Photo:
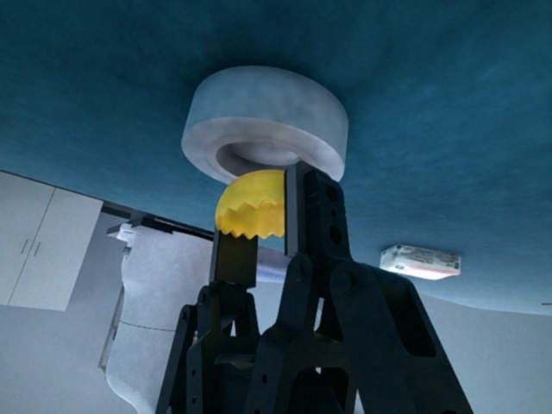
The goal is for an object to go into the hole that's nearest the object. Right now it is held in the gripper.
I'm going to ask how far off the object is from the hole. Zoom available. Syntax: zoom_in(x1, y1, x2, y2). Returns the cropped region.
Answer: zoom_in(130, 40, 350, 260)
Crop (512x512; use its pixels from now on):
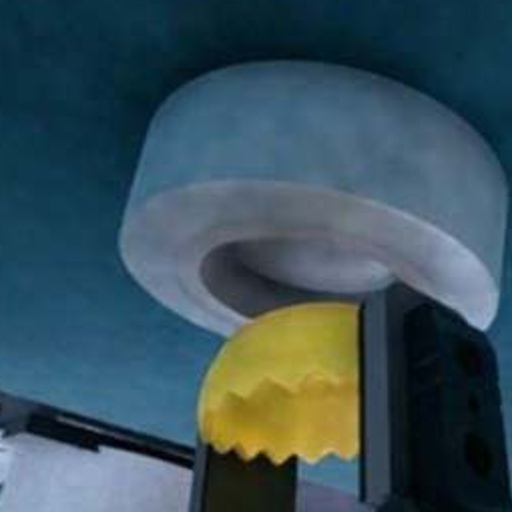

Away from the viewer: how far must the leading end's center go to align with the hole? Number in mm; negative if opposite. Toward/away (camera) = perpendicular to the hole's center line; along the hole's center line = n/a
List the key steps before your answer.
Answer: Leading end at [315, 334], hole at [307, 294]
Gap along the axis ≈ 11.0 mm
Pushed straight in, it lands at [324, 285]
Its miss has a component of 12.4 px toward the viewer
Scale that way ≈ 2.06 px/mm
Offset = 12.4 / 2.06 = 6.0 mm
Answer: 6.0

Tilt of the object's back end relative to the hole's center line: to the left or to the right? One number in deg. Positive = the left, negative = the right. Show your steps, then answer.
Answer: Leading end at [315, 334]
20 mm back along its center line: [324, 427]
If it were straight, that would be at [299, 428]
The difference has a component of 24.5 px to the right
At about 5.2 px/mm, that's 24.5 / 5.2 = 4.7 mm
Its back end leans asin(4.7 / 20) = 14° that way, so its leading end points to the left
Answer: -14

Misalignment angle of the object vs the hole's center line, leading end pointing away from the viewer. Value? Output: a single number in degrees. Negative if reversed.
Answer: 5

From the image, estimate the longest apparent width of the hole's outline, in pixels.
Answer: 221 px

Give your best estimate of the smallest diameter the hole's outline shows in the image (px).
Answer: 94 px

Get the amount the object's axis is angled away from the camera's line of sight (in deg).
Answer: 64°

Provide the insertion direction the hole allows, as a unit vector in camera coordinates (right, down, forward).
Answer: [0.15, -0.94, 0.31]

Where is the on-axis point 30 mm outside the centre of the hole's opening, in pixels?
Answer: [282, 428]

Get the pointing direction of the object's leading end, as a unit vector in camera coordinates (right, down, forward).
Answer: [-0.09, -0.92, 0.37]
